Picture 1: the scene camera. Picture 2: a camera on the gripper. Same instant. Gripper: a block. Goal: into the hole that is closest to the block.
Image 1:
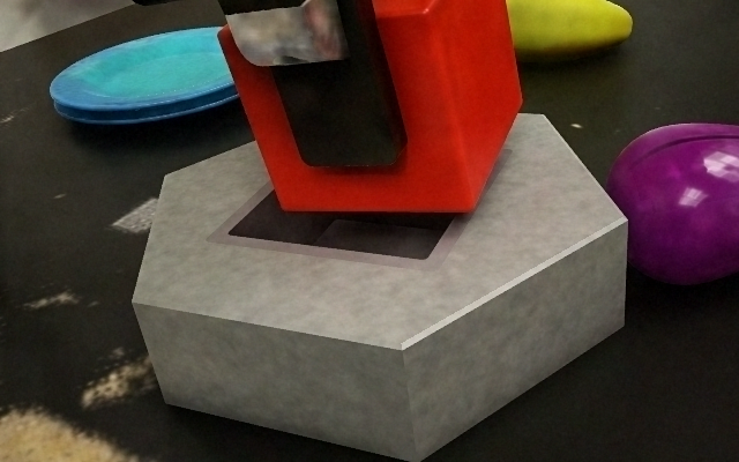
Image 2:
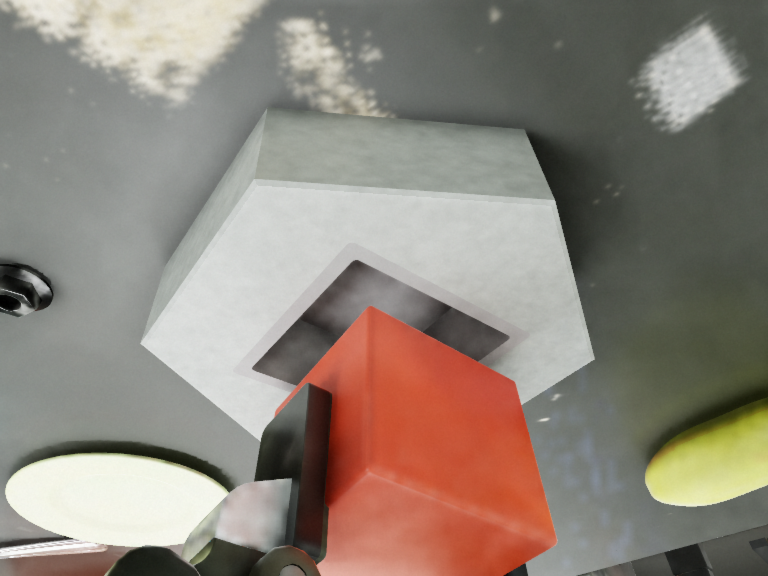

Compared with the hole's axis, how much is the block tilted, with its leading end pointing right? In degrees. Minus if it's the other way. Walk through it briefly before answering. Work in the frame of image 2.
Leading end at (393, 395)
30 mm back along its center line: (396, 497)
If it were straight, that would be at (401, 506)
The difference has a component of 4.1 px left
At about 4.39 px/mm, that's 4.1 / 4.39 = 0.9 mm
Its back end leans asin(0.9 / 30) = 2° that way, so its leading end points right
=> 2
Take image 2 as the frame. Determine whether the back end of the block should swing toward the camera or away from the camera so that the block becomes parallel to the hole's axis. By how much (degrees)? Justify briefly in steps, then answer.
If it were straight, the block would be seen about 57° from end-on
It's seen about 49° from end-on
Its back end leans 57 - 49 = 8° toward the camera, so its leading end points away from the camera
=> Away, 8°
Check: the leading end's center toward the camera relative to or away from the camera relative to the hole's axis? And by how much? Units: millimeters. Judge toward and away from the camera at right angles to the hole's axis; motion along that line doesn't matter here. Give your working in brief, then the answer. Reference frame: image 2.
Image 2: leading end at (393, 395), hole at (379, 353)
Image 1: leading end at (407, 156), hole at (366, 192)
Let g be the gap along the axis, d the offset away from image 2's camera, and s the offset to the right in image 2
s ≈ 2.9 mm
In image 2 it looks 11.3 mm out along the axis: 0.8 g + 0.61 d - 0.01 s = 11.3
In image 1 it looks 10.7 mm across the axis (right is positive): 0.98 d - 0.2 s = 10.7
Solving: g = 5.4 mm, d = 11.5 mm
=> Away, 11.5 mm
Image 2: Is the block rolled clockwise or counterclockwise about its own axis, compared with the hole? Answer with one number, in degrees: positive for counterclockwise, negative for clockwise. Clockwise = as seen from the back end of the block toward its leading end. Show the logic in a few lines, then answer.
Across its leading end, its midline runs from (317, 360) to (460, 426)
Matched to the hole, that would run from (319, 358) to (458, 427)
So it's rolled about 1° counterclockwise
=> 1
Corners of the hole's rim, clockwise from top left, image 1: (225, 234), (322, 143), (495, 154), (426, 260)
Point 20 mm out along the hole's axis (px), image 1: (355, 113)
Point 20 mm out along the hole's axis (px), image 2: (383, 421)
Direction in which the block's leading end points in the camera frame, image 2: [-0.01, -0.62, 0.79]
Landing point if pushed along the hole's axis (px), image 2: (391, 378)
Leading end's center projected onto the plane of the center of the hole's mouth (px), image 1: (409, 176)
